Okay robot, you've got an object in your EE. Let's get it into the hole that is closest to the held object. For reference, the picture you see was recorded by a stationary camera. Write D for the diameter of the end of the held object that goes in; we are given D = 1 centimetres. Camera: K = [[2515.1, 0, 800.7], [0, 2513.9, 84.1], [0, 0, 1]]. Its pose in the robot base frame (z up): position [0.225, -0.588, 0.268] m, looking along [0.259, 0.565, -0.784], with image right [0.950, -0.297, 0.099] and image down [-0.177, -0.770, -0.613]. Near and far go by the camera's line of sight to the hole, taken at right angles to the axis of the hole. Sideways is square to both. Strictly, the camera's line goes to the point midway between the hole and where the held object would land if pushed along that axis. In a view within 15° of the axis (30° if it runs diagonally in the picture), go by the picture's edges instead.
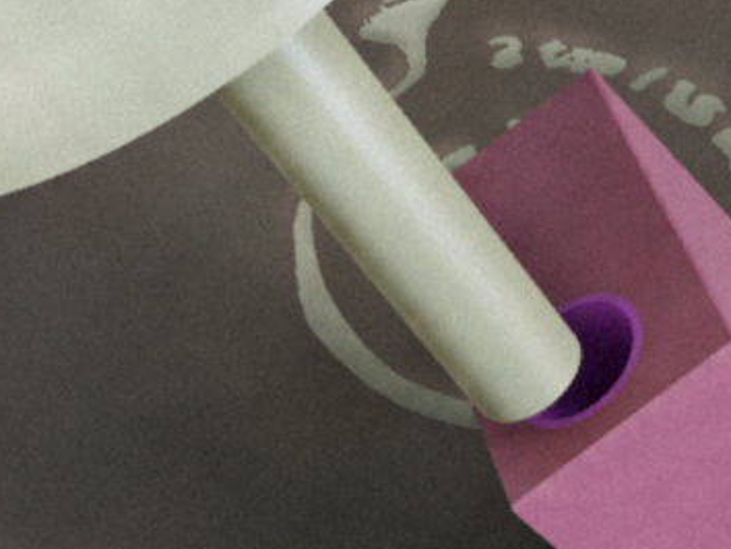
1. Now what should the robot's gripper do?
Swing the object's rear end 7° down in the image, pivoting on its leading end. Shift the object 4 mm up in the image and 2 mm away from the camera. Then guide it straight in.
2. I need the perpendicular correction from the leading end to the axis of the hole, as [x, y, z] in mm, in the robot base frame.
[2.2, 3.6, 0.4]
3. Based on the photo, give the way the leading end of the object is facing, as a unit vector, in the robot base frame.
[0.44, -0.30, -0.85]
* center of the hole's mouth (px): (575, 359)
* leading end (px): (527, 373)
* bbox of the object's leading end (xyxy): [475, 326, 580, 422]
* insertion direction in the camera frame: [0.49, 0.59, 0.64]
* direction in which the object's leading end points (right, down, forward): [0.42, 0.68, 0.61]
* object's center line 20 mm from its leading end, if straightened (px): (384, 242)
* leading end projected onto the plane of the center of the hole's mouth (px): (560, 403)
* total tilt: 7°
